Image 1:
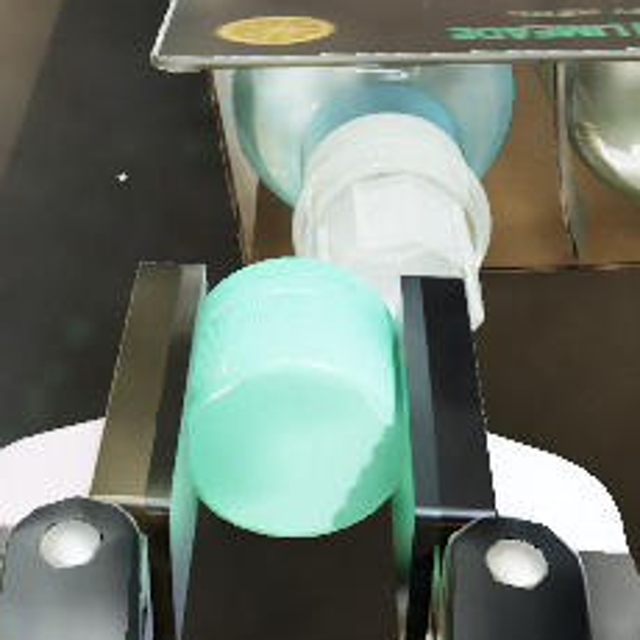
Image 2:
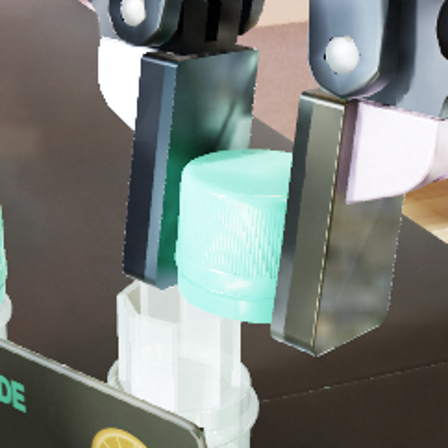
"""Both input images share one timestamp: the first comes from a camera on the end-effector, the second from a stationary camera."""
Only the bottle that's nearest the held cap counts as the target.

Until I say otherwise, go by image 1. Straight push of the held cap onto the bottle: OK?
No. Tilt the held cap's back end 4° closer to the camera, pivoting on its leading end. Shift the held cap 13.2 mm right and 1.9 mm closer to the camera. Then guide it straight on.
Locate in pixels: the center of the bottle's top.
(402, 303)
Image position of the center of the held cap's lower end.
(294, 344)
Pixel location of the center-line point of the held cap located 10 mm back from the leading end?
(293, 397)
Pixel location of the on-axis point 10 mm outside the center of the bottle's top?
(409, 349)
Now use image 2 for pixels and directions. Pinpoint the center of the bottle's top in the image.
(178, 298)
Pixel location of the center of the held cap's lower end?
(254, 289)
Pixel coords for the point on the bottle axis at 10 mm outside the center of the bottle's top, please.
(178, 242)
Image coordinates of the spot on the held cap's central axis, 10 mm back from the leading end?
(258, 230)
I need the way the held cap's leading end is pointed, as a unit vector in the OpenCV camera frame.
[-0.01, 0.96, 0.29]
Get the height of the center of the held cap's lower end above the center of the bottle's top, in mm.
4.6
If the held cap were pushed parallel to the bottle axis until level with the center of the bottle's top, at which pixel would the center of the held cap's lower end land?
(254, 315)
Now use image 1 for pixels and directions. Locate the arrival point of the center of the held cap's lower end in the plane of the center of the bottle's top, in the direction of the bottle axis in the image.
(294, 324)
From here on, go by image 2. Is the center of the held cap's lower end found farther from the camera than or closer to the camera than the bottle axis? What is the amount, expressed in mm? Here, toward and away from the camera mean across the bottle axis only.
5.3 mm closer
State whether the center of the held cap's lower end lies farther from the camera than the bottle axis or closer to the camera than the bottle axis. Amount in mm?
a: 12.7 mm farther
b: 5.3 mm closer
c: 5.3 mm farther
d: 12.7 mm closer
b
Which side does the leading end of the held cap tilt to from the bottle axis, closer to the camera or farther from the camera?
closer
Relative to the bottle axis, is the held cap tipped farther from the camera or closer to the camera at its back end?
farther
